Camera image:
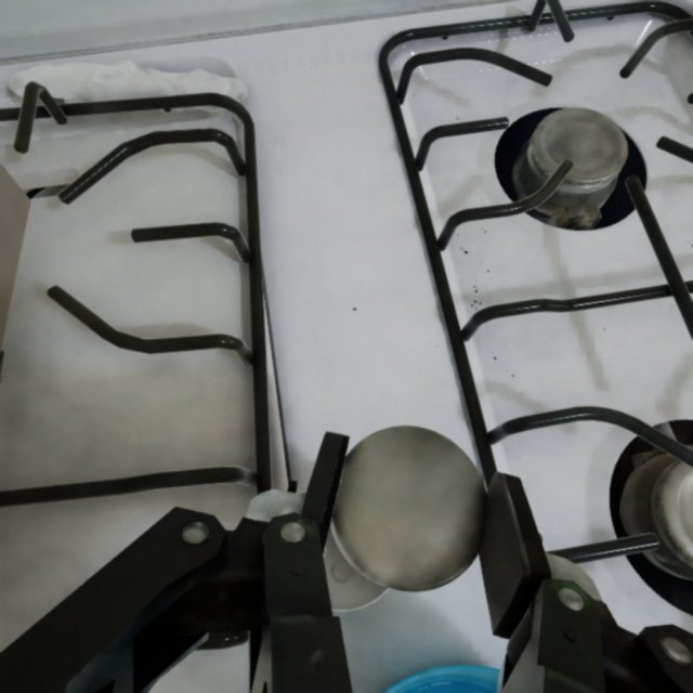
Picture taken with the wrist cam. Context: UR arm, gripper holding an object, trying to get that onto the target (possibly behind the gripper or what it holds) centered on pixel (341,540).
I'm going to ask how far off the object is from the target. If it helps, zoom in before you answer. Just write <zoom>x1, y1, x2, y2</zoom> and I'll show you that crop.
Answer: <zoom>130, 263, 560, 693</zoom>
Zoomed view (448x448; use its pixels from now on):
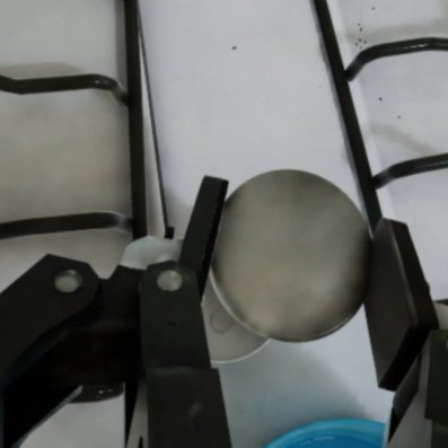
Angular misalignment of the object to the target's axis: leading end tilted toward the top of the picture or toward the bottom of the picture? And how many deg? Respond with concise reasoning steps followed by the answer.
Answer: Leading end at (283, 255)
10 mm back along its center line: (290, 251)
If it were straight, that would be at (287, 253)
The difference has a component of 2.1 px toward the top of the picture
At about 3.82 px/mm, that's 2.1 / 3.82 = 0.5 mm
Its rear end leans asin(0.5 / 10) = 3° that way, so its leading end points toward the bottom of the picture
So: 3° down
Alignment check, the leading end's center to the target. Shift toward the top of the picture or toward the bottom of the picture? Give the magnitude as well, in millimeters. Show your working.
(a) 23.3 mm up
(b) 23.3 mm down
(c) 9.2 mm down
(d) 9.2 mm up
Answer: Leading end at (283, 255), target at (220, 289)
Gap along the axis ≈ 5.6 mm
Pushed straight on, it lands at (281, 256)
Its miss has a component of 32.8 px toward the top of the picture
Scale that way ≈ 3.55 px/mm
Offset = 32.8 / 3.55 = 9.2 mm
So: c
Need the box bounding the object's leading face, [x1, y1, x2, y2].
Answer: [207, 179, 358, 340]
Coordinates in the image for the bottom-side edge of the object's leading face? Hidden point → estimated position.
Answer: (287, 340)
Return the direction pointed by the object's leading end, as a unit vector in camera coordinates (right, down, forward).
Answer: [-0.09, 0.40, 0.91]
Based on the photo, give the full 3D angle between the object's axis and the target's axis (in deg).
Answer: 6
